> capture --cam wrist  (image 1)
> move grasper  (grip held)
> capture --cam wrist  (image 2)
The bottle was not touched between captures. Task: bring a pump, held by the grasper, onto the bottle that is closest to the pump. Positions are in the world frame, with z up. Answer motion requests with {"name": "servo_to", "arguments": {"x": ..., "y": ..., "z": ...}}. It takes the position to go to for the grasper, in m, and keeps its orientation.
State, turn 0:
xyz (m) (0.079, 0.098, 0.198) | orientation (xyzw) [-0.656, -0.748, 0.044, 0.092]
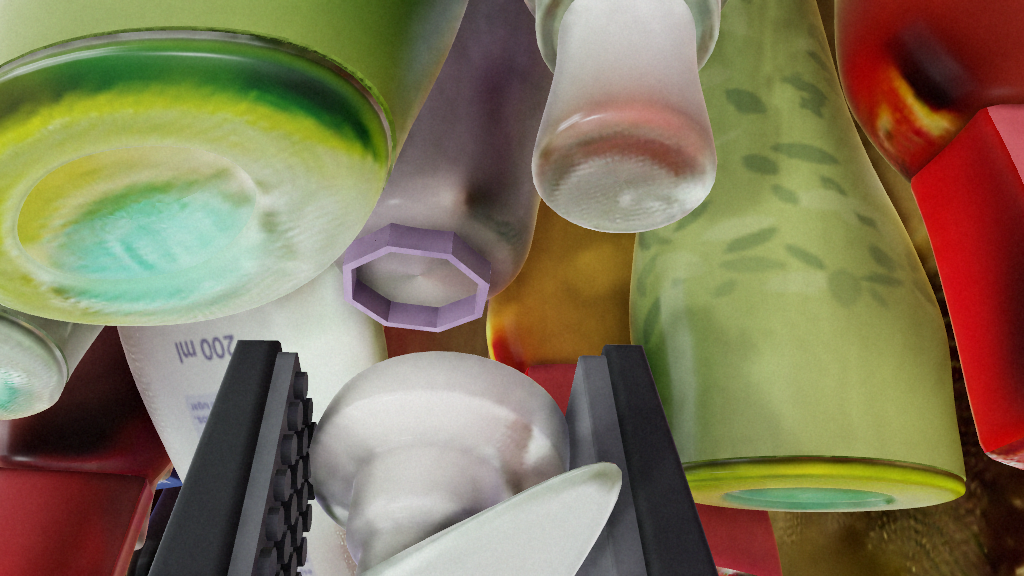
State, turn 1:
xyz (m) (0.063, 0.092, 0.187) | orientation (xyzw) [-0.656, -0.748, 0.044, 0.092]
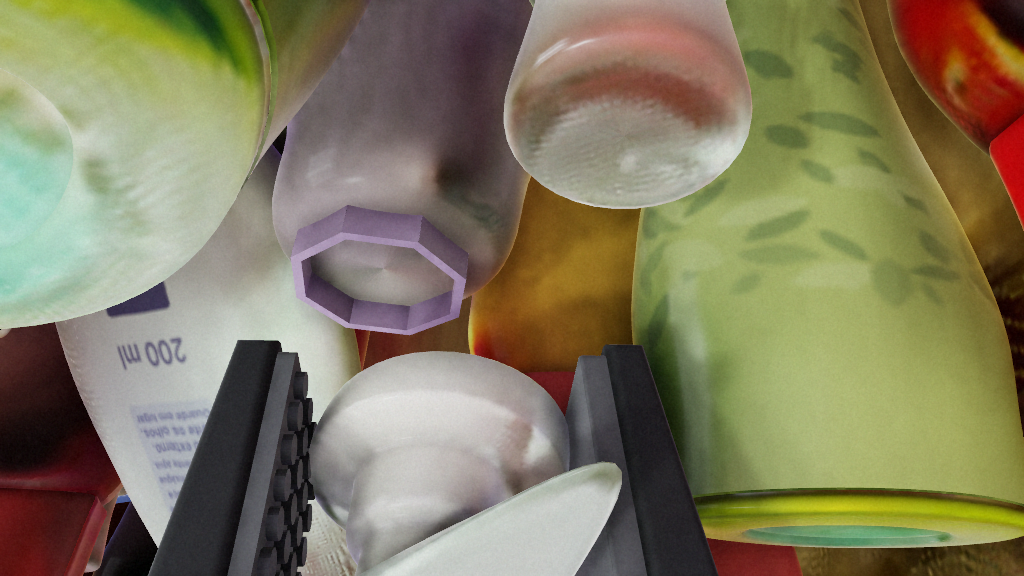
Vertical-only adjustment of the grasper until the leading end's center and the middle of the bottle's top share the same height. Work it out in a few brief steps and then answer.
Now at (0.063, 0.092, 0.187)
Move by (0.000, 0.000, -0.023)
x: 0.063 + 0.000 = 0.063
y: 0.092 + 0.000 = 0.092
z: 0.187 - 0.023 = 0.164
=> {"name": "servo_to", "arguments": {"x": 0.063, "y": 0.092, "z": 0.164}}
